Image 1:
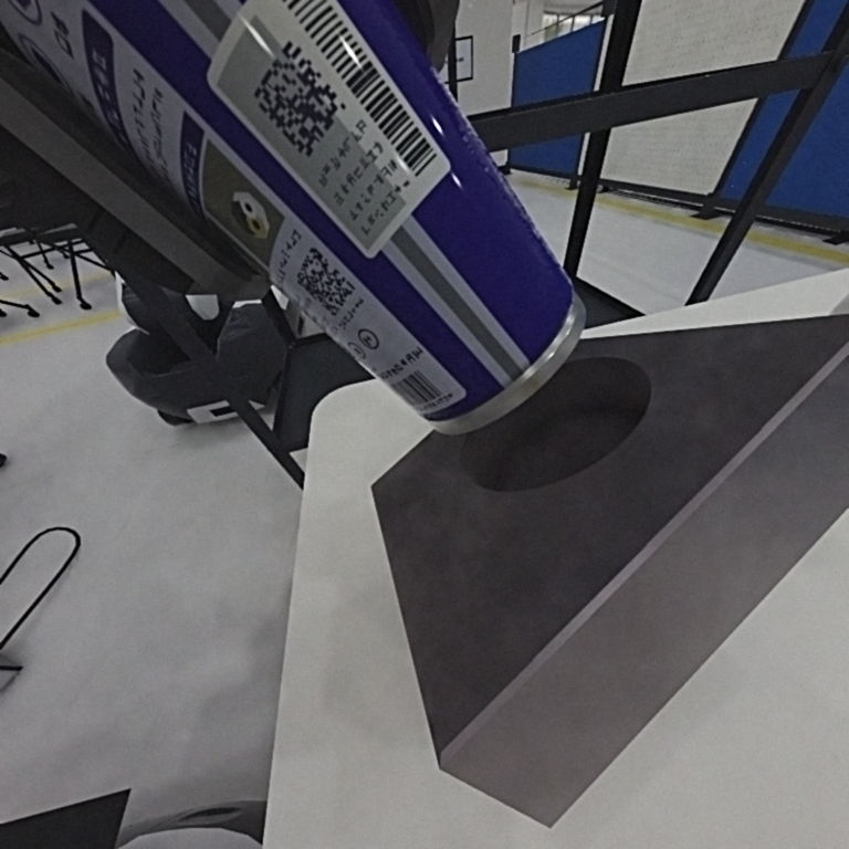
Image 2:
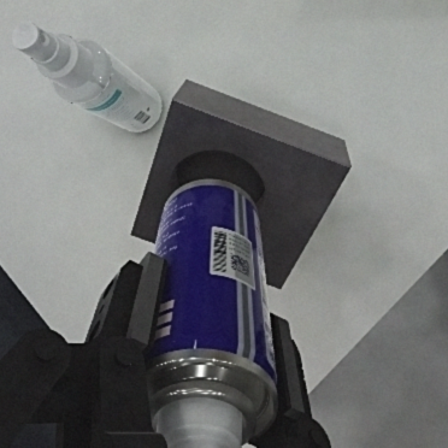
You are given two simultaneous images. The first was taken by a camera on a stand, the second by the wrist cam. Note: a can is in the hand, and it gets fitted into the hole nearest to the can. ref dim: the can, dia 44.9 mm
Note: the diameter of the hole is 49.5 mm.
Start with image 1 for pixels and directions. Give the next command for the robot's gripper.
Tilt the can's back end 6 degrees right and 4 degrees to the far side, pivoting on its leading end. Then guide it straight in.
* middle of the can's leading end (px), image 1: (496, 365)
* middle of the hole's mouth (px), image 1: (537, 417)
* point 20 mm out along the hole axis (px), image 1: (498, 357)
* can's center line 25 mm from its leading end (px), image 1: (427, 287)
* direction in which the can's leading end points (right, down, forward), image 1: [0.69, 0.62, 0.36]
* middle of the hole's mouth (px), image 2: (216, 194)
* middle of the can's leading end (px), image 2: (210, 218)
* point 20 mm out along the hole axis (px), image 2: (209, 217)
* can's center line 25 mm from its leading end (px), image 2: (208, 255)
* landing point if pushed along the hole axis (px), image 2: (216, 198)
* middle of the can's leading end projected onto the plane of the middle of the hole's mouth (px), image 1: (530, 417)
